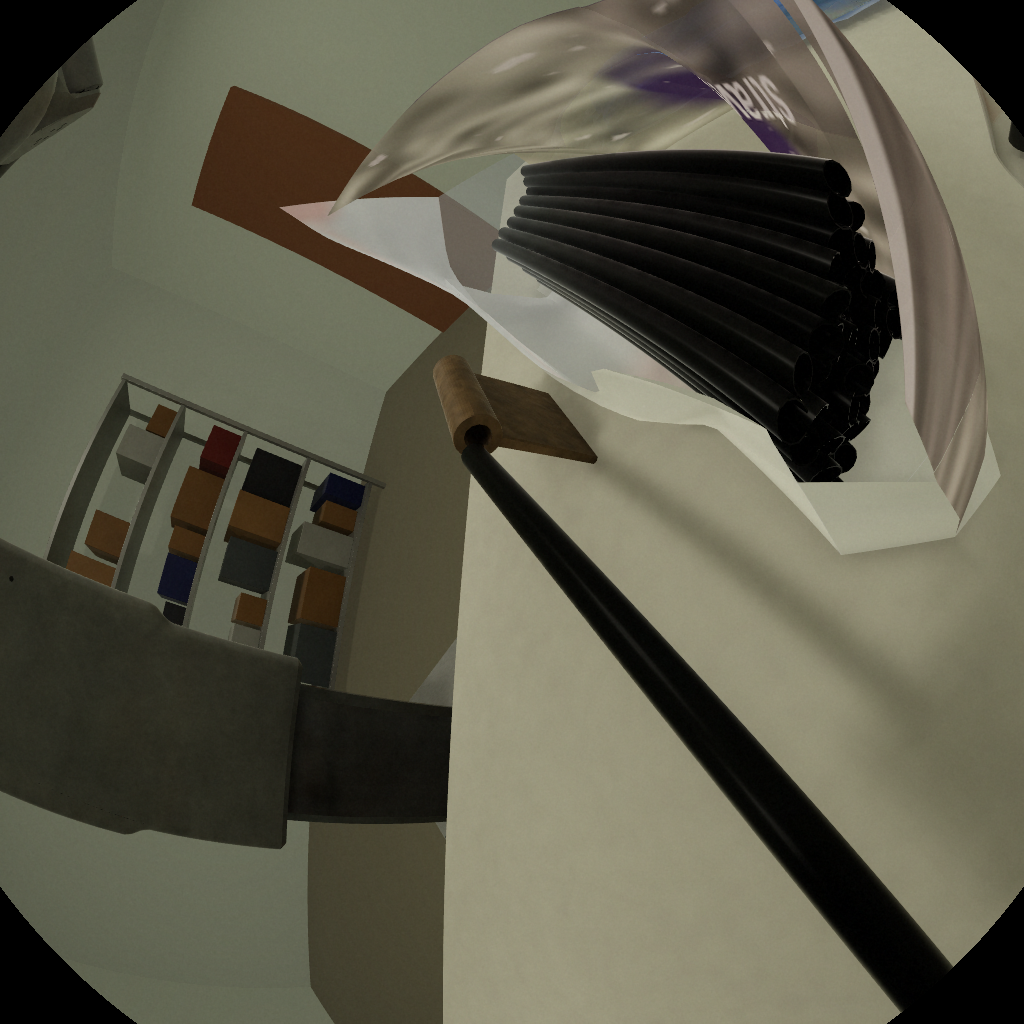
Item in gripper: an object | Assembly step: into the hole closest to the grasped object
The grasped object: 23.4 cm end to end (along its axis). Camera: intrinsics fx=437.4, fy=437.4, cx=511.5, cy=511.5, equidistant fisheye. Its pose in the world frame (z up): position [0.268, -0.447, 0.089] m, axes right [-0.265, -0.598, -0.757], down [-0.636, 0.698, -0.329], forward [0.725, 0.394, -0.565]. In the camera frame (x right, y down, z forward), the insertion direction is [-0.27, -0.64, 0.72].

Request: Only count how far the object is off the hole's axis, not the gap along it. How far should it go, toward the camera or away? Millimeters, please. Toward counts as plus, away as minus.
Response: +1.0 mm

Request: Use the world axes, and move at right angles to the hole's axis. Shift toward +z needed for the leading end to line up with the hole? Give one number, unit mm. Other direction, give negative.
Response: -1.4

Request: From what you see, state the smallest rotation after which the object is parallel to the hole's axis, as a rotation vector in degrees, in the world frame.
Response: [0, -1, -13]

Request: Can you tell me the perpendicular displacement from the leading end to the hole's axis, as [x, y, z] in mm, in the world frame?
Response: [0.0, -3.5, -1.4]

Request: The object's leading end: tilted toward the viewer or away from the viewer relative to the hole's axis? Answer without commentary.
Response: away

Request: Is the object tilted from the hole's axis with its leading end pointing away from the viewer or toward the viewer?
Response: away

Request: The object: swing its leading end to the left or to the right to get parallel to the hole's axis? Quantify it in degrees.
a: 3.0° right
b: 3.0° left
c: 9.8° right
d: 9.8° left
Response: c

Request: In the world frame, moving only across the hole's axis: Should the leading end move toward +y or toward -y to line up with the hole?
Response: -y
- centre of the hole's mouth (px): (478, 437)
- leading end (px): (473, 455)
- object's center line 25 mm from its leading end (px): (501, 487)
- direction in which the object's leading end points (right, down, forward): [-0.38, -0.46, 0.80]
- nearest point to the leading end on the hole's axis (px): (483, 449)
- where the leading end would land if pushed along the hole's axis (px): (469, 443)
